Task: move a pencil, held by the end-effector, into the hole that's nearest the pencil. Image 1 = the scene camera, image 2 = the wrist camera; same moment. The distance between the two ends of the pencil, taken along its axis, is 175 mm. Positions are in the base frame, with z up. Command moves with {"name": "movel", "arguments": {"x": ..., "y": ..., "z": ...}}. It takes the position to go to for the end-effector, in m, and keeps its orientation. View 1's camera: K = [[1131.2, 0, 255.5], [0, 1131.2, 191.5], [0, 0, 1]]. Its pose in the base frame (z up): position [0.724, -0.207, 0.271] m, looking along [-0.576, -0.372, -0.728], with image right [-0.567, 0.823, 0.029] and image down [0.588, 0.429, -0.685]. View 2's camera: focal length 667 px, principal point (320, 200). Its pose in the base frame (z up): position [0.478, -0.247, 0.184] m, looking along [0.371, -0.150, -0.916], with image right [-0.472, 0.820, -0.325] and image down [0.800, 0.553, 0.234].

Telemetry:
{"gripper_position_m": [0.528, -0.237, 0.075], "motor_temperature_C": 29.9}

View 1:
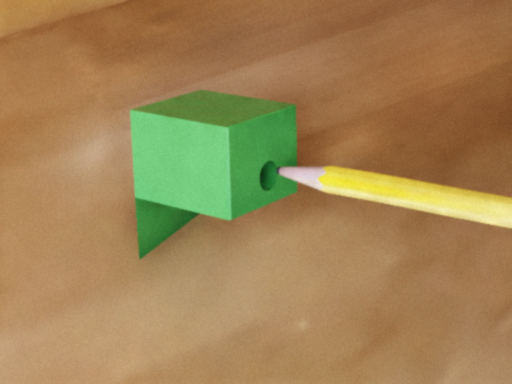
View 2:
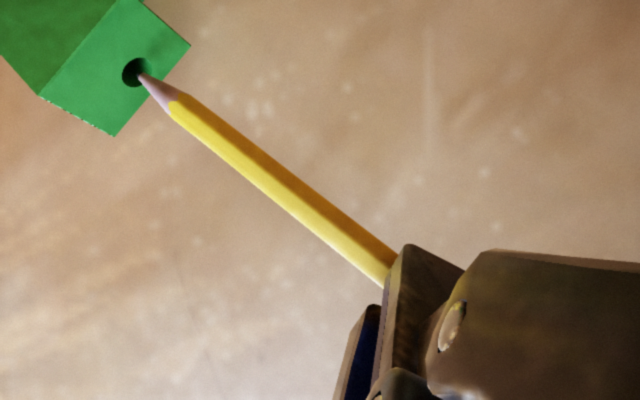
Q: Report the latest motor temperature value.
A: 29.9 C
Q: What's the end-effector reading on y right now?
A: -0.237 m
